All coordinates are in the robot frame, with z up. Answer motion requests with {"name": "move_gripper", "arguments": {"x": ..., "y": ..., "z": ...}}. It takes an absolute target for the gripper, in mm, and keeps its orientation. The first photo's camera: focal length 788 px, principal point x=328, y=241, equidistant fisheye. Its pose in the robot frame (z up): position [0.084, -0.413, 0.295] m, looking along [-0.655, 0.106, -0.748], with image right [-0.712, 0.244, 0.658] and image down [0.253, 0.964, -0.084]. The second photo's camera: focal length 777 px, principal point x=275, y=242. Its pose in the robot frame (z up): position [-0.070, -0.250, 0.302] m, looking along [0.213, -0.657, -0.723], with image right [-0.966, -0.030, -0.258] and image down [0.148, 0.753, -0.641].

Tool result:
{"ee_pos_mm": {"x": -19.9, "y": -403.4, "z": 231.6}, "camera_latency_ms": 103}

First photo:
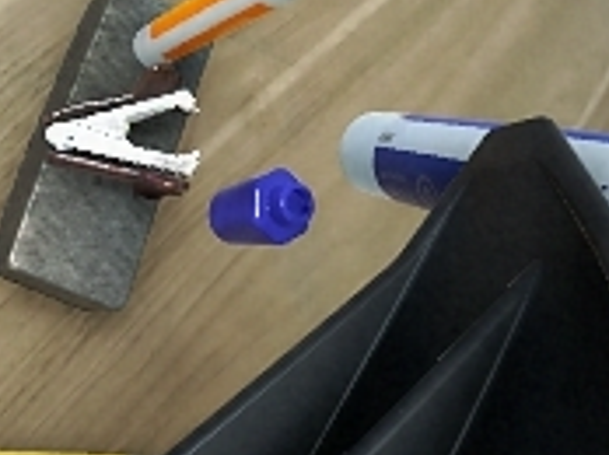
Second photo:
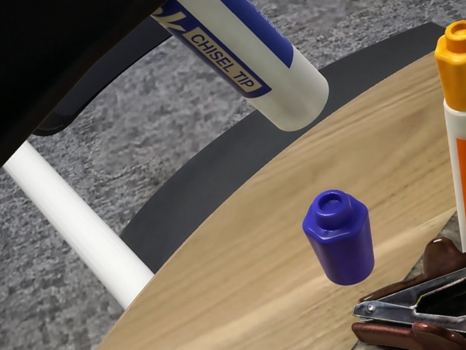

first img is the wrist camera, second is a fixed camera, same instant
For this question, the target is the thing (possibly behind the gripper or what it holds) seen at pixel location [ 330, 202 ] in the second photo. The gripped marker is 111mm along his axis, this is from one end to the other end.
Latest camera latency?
103 ms
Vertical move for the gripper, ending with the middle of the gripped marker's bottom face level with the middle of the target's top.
{"name": "move_gripper", "arguments": {"x": -19.9, "y": -403.4, "z": 201.1}}
